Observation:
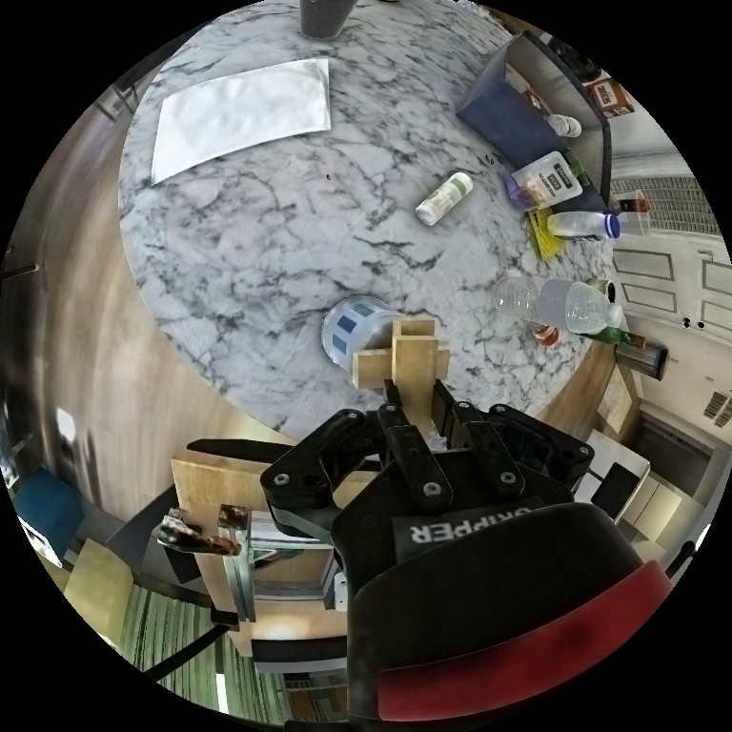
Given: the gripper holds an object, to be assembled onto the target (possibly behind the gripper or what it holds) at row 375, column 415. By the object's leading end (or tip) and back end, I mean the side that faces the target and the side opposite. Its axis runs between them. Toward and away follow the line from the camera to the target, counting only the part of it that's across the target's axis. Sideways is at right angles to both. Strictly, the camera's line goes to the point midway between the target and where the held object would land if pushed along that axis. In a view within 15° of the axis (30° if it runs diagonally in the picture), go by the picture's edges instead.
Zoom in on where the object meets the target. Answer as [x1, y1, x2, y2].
[280, 250, 540, 510]
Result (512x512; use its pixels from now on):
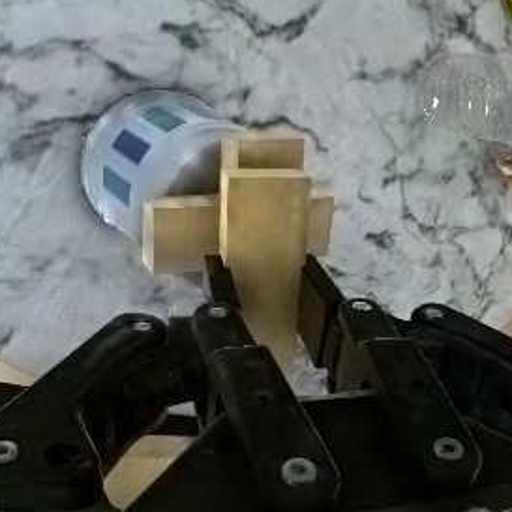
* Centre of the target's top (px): (266, 246)
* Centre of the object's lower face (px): (255, 278)
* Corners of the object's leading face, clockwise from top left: (221, 168), (299, 168), (281, 370), (214, 373)
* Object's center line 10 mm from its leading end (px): (261, 289)
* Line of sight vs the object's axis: 25°
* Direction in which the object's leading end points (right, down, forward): [-0.03, -0.29, 0.96]
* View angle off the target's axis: 34°
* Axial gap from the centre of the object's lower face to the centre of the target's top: 6.9 mm
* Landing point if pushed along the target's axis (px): (246, 270)
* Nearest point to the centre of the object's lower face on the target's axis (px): (275, 253)
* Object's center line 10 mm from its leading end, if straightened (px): (268, 289)
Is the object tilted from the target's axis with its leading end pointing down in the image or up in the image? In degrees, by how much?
Up, 9°
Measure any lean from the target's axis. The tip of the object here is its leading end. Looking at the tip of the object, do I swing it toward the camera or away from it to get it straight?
Toward
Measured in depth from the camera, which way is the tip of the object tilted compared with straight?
Away from the camera
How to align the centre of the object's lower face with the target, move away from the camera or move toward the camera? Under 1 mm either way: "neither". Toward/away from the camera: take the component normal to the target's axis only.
neither
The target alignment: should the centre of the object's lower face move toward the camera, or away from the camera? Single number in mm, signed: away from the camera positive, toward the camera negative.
0.2
